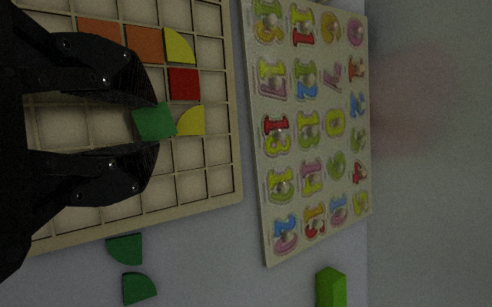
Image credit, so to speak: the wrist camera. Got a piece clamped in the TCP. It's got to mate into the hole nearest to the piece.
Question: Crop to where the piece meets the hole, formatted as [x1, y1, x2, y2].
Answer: [110, 70, 210, 170]
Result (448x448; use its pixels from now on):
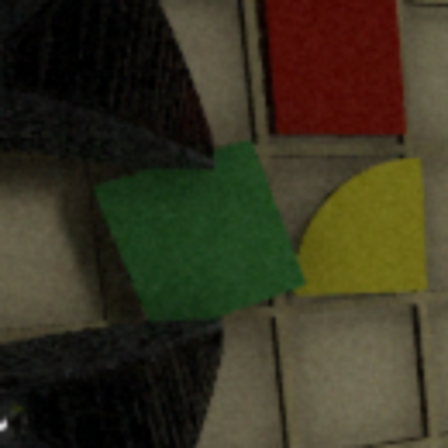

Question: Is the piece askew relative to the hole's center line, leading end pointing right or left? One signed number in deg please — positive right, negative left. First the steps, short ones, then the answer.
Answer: Leading end at (200, 238)
10 mm back along its center line: (208, 237)
If it were straight, that would be at (217, 236)
The difference has a component of 9.4 px left
At about 6.19 px/mm, that's 9.4 / 6.19 = 1.5 mm
Its tail end leans asin(1.5 / 10) = 9° that way, so its leading end points right
So: 9

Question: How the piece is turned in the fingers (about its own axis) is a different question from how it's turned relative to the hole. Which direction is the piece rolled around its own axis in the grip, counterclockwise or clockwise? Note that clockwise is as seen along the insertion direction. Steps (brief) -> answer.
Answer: Across its leading end, its midline runs from (170, 164) to (229, 310)
Square in the fingers, that would run from (196, 160) to (204, 315)
So it's rolled about 18° counterclockwise
So: Counterclockwise

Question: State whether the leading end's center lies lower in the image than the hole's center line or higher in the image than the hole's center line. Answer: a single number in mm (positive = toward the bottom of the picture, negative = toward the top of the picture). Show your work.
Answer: Leading end at (200, 238), hole at (191, 235)
Gap along the axis ≈ 12.8 mm
Pushed straight in, it lands at (180, 240)
Its miss has a component of 4.9 px toward the bottom of the picture
Scale that way ≈ 5.55 px/mm
Offset = 4.9 / 5.55 = 0.9 mm
So: 0.9

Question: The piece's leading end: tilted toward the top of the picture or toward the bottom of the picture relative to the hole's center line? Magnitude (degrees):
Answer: 1° up

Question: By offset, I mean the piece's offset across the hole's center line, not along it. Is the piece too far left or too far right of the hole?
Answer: left

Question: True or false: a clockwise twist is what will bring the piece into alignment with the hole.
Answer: True

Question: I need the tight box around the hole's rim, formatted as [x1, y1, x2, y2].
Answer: [100, 155, 274, 320]

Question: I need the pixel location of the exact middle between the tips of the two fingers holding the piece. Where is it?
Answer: (193, 245)

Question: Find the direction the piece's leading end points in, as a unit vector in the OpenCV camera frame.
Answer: [-0.44, -0.09, 0.89]

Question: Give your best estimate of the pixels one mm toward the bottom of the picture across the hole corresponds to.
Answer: 5.5
